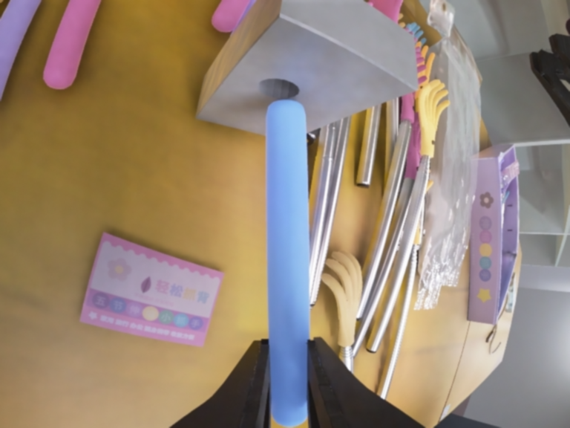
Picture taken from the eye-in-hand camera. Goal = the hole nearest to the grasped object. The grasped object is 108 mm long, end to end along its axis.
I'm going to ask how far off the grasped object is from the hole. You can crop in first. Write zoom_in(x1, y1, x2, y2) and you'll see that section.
zoom_in(160, 50, 370, 260)
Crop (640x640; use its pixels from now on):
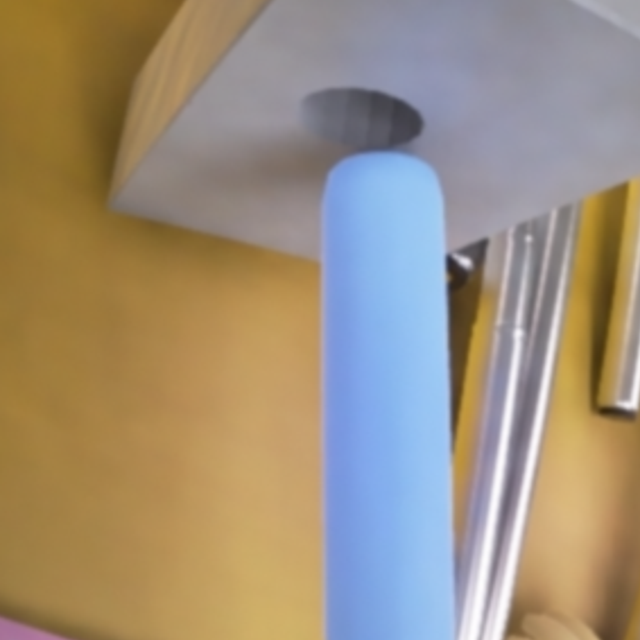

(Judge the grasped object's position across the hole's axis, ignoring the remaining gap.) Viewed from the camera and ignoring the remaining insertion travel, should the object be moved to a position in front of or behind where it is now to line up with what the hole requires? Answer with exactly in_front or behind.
in_front

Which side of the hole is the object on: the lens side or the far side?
the far side

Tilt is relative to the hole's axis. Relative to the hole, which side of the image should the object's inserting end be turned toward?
Right

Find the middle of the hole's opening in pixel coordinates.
[359, 119]

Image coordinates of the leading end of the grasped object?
[381, 171]

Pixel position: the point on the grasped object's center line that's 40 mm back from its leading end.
[387, 546]

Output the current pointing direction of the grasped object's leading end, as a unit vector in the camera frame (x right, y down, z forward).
[-0.01, -1.00, 0.07]

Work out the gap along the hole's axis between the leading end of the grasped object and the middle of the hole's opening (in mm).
4 mm

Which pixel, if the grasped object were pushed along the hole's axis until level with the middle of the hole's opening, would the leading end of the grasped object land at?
[385, 140]
